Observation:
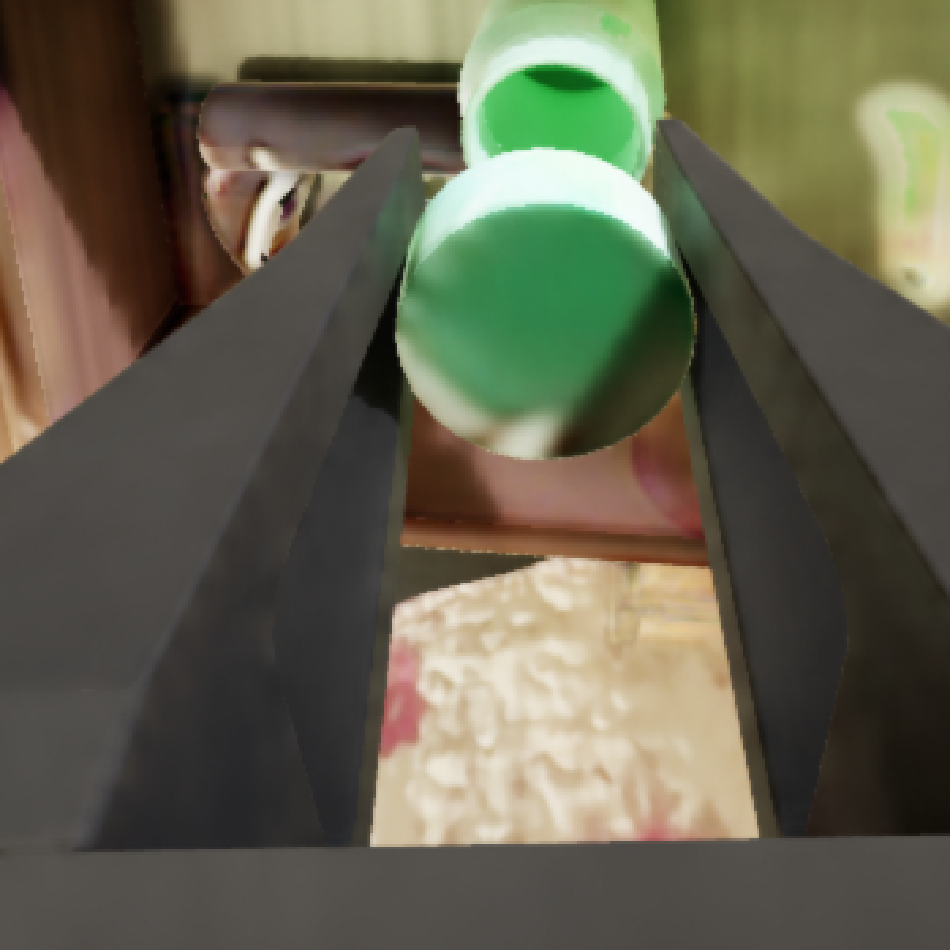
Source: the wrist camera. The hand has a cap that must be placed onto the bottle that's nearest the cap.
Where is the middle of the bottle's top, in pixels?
(554, 144)
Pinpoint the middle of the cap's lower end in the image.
(542, 268)
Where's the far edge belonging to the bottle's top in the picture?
(542, 227)
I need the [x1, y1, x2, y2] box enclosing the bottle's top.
[460, 56, 650, 227]
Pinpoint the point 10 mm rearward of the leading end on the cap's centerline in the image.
(545, 331)
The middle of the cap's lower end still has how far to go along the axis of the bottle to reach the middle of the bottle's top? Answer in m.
0.0214 m
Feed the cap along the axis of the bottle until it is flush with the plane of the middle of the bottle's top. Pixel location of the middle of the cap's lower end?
(555, 166)
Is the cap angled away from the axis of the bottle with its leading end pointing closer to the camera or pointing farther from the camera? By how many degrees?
farther, 2°
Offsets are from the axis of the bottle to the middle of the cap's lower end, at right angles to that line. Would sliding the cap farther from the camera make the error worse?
Yes
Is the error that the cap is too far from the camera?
Yes
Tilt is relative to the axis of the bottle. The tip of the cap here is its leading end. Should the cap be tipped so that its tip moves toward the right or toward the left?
Its tip should move toward the right.
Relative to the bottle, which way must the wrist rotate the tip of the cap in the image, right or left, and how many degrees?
Right, 7 degrees
